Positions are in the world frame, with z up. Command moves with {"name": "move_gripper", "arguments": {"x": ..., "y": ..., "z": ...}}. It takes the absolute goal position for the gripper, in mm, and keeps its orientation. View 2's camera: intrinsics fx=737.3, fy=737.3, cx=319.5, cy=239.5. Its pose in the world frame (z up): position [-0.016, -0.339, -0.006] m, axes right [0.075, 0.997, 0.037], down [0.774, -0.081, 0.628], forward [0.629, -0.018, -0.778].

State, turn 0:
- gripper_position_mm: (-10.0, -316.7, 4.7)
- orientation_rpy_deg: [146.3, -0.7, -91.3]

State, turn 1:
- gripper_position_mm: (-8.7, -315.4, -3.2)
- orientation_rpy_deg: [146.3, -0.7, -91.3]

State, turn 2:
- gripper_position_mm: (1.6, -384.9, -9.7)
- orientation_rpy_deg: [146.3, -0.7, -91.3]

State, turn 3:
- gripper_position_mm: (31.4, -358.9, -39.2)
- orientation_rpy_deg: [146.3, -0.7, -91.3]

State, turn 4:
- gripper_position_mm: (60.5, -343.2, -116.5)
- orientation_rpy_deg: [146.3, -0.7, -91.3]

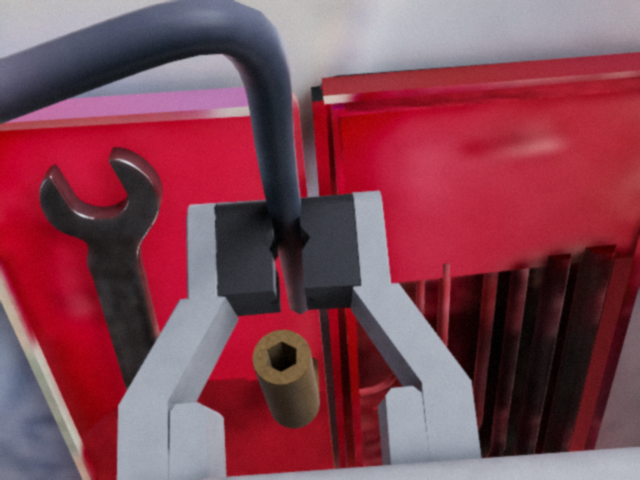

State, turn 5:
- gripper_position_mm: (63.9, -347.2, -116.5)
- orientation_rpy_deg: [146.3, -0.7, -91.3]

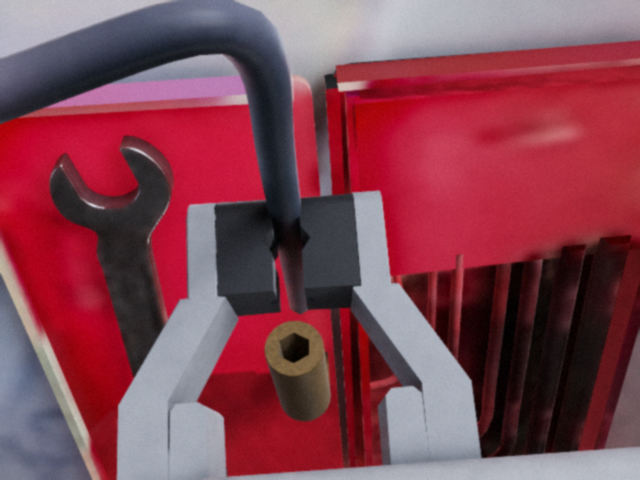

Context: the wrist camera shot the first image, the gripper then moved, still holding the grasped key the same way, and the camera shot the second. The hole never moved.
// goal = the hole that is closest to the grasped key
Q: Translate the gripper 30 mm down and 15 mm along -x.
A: {"name": "move_gripper", "arguments": {"x": 48.9, "y": -347.2, "z": -146.5}}

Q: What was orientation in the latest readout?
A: [146.3, -0.7, -91.3]

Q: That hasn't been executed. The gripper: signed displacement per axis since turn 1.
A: (72.6, -31.8, -113.3)
